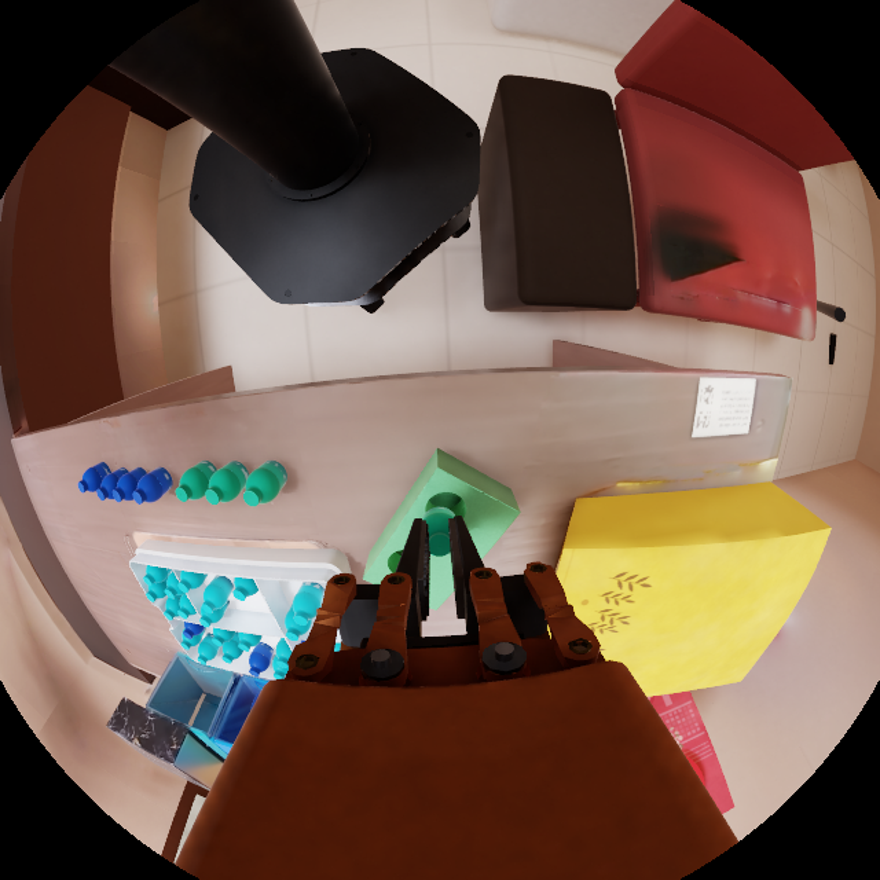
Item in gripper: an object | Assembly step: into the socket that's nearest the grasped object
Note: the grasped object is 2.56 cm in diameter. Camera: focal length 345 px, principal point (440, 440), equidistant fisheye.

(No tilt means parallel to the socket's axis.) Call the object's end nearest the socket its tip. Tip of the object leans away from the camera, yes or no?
Yes
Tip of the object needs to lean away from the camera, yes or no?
No
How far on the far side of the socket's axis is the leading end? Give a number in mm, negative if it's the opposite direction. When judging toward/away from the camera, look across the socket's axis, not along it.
+7.8
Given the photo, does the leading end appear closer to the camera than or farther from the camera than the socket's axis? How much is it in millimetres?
farther, 7.8 mm
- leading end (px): (439, 524)
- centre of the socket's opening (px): (445, 510)
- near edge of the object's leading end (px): (438, 506)
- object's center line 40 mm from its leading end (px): (439, 545)
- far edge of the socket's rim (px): (446, 527)
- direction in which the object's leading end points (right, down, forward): [-0.01, -0.05, 1.00]
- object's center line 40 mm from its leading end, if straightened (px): (440, 564)
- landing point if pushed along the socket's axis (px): (439, 520)
